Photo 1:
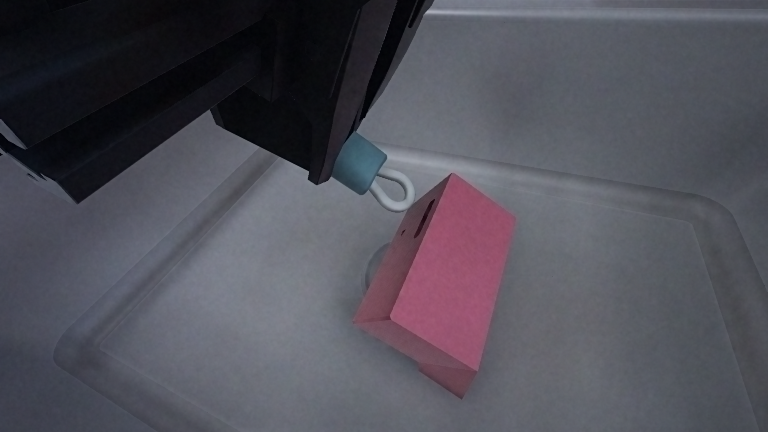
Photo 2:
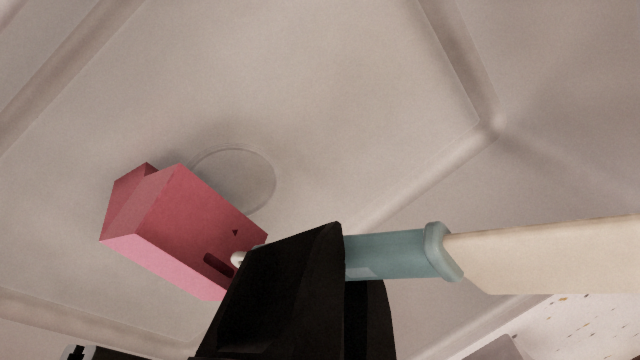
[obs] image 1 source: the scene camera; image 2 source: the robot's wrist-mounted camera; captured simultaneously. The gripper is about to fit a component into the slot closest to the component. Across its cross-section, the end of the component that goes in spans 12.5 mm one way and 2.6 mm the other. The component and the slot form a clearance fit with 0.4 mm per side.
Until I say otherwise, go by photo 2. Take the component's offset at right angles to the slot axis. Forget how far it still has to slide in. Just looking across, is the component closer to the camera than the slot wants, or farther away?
farther away
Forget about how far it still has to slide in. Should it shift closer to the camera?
Yes
